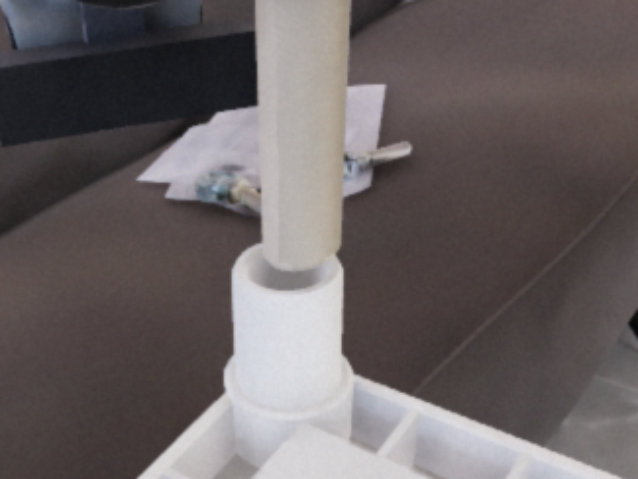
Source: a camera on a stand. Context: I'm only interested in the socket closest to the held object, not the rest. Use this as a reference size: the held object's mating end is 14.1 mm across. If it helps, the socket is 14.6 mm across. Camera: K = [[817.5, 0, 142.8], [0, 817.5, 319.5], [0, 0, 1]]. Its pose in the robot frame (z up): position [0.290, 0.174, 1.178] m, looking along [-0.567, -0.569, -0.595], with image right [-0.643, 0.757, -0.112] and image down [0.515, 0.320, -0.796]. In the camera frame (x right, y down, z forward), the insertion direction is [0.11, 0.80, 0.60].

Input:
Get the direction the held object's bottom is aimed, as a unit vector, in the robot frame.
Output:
[0.08, 0.09, -0.99]

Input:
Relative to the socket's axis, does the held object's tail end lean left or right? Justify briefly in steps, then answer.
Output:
Bottom at [301, 260]
30 mm back along its center line: [294, 91]
If it were straight, that would be at [301, 98]
The difference has a component of 6.8 px left
At about 6.48 px/mm, that's 6.8 / 6.48 = 1.0 mm
Its tail end leans asin(1.0 / 30) = 2° that way, so its bottom points right
Final answer: Left

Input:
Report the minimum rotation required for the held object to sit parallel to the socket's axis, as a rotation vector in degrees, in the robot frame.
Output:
[-5, 5, 0]

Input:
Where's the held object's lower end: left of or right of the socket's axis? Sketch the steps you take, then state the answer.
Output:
Bottom at [301, 260], socket at [286, 265]
Gap along the axis ≈ 3.0 mm
Pushed straight in, it lands at [301, 274]
Its miss has a component of 14.4 px right
Scale that way ≈ 5.62 px/mm
Offset = 14.4 / 5.62 = 2.6 mm
Final answer: Right

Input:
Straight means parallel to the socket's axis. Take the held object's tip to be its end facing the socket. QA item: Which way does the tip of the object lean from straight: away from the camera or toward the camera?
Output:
The tip leans 7° toward the camera.

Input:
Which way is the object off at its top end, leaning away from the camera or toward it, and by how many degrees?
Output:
Away from the camera, 7°

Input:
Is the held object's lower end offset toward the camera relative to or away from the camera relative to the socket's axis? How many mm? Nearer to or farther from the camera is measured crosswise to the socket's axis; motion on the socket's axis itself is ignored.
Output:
Toward, 2.9 mm

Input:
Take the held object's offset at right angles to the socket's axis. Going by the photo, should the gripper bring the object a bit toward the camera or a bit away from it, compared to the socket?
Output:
A bit away from the camera, 2.9 mm.

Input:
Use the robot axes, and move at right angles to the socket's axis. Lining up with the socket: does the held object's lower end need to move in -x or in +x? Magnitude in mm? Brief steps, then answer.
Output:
Move right ≈ -2.6 mm, along [-0.53, 0.85, 0.00]
Move away from the camera ≈ 2.9 mm, along [-0.85, -0.53, 0.00]
x: -2.6 × -0.53 + 2.9 × -0.85 = -1.1 mm
Final answer: -x, 1.1 mm

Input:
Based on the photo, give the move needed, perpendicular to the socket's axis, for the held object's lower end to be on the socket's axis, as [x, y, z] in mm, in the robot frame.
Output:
[-1.1, -3.7, 0.0]
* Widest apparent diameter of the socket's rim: 85 px
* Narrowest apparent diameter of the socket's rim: 46 px
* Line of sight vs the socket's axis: 56°
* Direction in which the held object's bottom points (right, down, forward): [0.13, 0.86, 0.49]
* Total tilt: 7°
